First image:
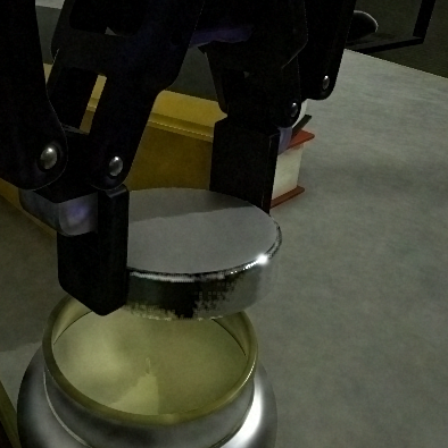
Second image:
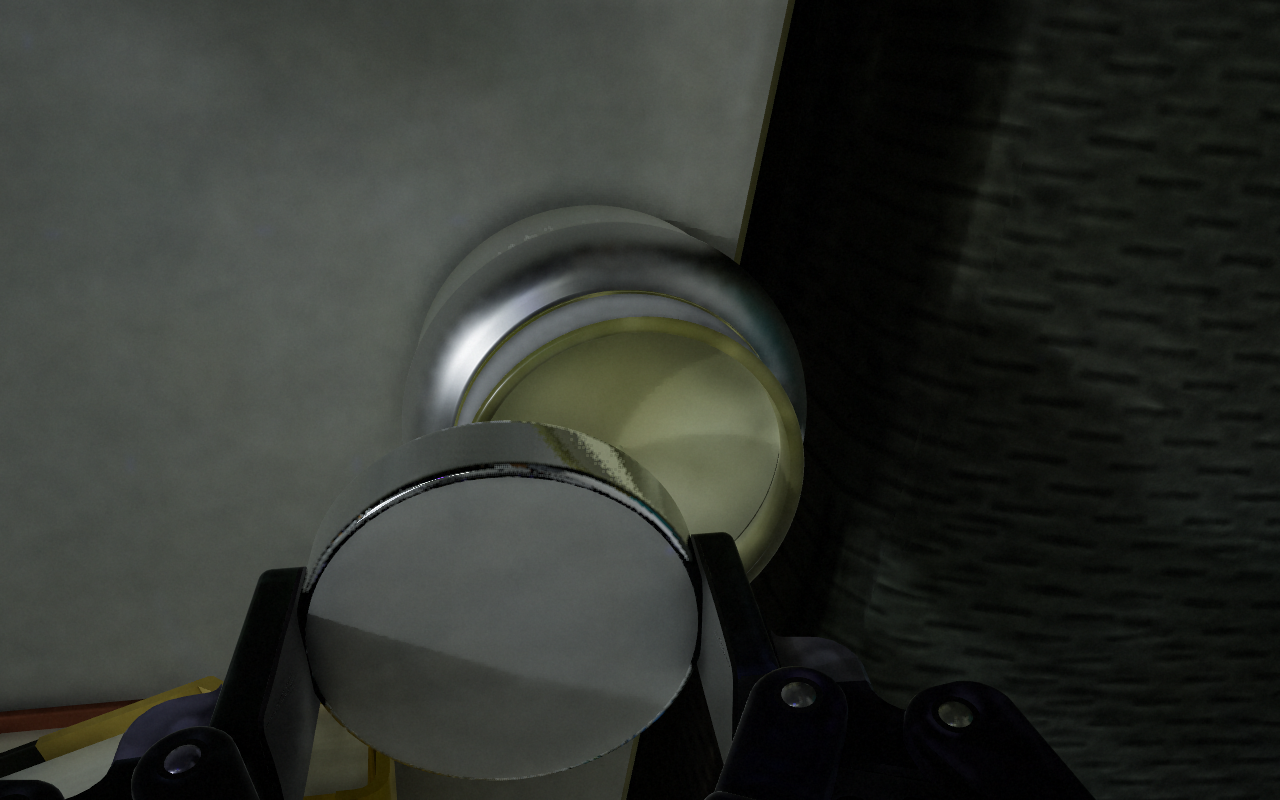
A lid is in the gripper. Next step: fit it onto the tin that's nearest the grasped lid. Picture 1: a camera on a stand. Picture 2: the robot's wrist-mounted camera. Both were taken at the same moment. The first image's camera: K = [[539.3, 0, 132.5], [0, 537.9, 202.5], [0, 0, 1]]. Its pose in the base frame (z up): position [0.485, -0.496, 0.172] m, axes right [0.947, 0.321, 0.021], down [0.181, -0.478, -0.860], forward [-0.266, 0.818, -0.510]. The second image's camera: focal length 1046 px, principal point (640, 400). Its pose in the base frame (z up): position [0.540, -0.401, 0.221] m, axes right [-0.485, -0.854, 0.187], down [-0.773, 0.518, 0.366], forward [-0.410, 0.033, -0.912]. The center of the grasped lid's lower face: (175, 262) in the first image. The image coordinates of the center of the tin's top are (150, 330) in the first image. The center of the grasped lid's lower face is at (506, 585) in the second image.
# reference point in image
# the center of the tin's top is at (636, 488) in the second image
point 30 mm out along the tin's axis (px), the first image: (154, 244)
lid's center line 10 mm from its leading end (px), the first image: (176, 234)
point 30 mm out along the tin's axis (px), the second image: (673, 580)
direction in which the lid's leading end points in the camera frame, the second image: [-0.12, -0.48, 0.87]
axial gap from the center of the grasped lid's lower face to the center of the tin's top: 5.6 mm
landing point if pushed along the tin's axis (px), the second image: (503, 567)
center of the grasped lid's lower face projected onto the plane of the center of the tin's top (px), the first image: (174, 276)

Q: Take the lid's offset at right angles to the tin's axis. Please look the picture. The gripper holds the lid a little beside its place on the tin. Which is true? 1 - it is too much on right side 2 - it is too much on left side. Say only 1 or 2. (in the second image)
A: 2

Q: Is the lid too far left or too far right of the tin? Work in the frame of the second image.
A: left

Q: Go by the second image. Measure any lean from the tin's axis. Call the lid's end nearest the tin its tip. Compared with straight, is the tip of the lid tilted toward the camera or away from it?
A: The tip is tilted 5.9° toward the camera.

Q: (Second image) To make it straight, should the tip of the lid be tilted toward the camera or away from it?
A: The tip should be tilted 5.9° away from the camera.

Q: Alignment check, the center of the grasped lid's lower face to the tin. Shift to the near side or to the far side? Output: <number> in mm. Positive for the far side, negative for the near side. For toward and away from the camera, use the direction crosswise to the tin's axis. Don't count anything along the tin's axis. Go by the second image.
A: -8.2

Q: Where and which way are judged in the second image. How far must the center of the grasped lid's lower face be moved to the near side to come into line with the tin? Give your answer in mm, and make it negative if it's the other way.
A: 8.2

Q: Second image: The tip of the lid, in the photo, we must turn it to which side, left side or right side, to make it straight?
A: left
